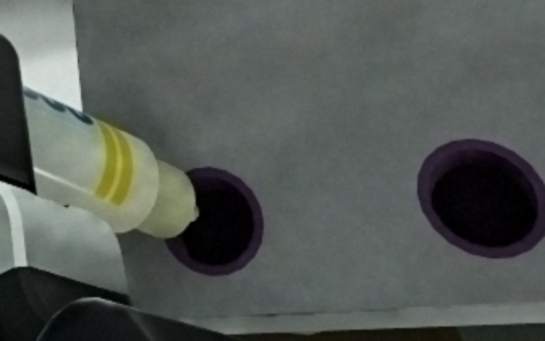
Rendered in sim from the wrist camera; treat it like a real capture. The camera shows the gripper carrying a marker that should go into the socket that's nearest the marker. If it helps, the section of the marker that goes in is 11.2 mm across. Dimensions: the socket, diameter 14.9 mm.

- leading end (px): [194, 213]
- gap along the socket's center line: 12.4 mm
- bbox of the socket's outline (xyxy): [168, 176, 253, 265]
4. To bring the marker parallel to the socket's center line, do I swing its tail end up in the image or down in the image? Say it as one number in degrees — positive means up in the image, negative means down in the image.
-5.4
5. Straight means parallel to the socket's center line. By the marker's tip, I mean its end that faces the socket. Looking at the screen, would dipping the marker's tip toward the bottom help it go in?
No
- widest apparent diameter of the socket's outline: 92 px
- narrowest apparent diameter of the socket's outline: 83 px
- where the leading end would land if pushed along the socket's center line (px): [210, 228]
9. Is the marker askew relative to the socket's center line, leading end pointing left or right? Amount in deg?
right, 21.9°
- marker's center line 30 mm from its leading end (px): [75, 163]
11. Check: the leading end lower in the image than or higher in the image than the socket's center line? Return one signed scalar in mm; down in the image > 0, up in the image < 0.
+1.4
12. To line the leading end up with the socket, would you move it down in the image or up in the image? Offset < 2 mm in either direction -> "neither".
neither
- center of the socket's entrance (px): [210, 219]
